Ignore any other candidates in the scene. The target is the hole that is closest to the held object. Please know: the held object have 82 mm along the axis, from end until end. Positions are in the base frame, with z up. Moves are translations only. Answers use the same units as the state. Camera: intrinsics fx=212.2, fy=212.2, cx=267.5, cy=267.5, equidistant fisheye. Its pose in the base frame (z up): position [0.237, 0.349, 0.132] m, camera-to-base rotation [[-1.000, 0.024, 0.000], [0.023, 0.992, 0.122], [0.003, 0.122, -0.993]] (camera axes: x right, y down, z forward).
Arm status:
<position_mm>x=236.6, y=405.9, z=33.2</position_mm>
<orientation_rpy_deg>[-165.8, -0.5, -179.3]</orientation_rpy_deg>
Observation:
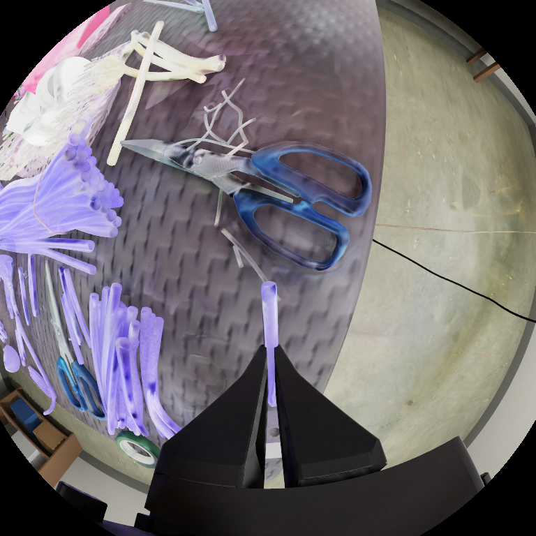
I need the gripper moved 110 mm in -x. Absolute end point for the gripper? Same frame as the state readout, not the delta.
x=126.6, y=405.9, z=33.2
